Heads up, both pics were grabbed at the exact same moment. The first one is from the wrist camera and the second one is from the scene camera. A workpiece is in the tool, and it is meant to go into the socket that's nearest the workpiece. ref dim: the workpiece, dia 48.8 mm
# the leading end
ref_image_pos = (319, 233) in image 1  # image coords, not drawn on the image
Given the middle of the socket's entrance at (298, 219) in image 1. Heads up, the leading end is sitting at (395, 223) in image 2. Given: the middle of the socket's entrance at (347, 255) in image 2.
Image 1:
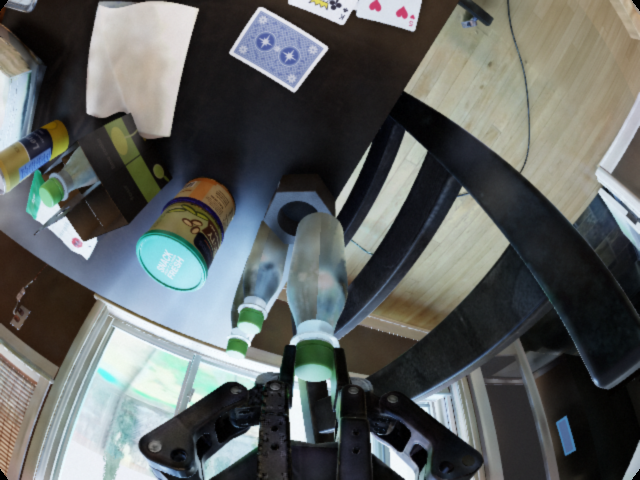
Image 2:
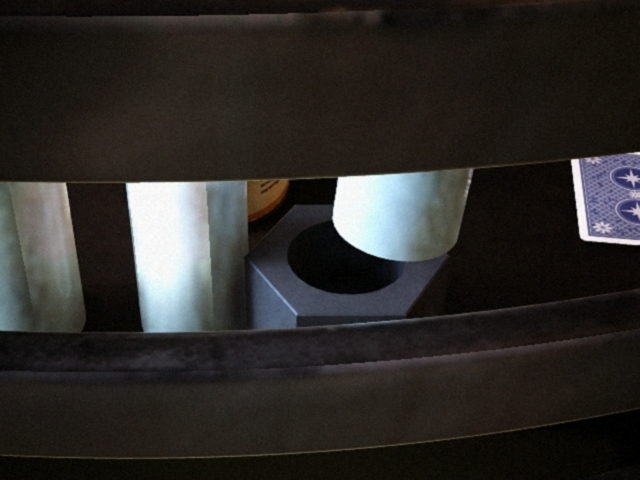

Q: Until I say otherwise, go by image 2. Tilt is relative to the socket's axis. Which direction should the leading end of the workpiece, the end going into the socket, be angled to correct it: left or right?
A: right

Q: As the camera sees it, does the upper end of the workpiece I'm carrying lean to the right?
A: Yes

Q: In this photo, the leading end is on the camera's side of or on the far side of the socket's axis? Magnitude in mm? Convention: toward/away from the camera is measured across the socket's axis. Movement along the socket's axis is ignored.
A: 18.8 mm to the camera's side

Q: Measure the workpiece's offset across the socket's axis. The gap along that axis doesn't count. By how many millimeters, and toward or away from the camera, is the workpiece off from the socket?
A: 18.8 mm toward the camera.

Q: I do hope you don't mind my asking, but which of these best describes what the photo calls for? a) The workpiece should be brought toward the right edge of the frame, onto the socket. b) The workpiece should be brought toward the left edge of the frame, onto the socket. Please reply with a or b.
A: b

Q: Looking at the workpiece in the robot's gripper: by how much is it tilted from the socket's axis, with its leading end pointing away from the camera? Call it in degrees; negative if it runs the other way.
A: -3

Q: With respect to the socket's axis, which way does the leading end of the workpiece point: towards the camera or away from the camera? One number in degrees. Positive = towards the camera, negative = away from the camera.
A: +3

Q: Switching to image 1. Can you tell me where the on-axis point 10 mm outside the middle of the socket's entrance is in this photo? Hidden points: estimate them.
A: (297, 224)

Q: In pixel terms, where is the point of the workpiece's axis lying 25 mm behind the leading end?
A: (319, 246)

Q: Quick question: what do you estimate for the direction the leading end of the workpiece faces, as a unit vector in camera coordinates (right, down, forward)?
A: [0.02, -0.53, 0.85]

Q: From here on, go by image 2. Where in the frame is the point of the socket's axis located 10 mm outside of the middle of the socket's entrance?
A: (348, 236)

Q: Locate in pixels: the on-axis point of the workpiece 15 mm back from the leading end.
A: (401, 190)

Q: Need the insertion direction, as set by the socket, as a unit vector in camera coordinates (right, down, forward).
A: [-0.02, 0.79, 0.61]

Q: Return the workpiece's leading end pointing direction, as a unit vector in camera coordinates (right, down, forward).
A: [-0.12, 0.81, 0.57]

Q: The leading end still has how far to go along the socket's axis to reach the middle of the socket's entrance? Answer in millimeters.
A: 31.7 mm

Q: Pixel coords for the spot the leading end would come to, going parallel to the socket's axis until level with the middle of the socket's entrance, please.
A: (390, 286)

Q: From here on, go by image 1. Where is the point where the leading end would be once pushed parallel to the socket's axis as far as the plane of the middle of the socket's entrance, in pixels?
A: (320, 216)
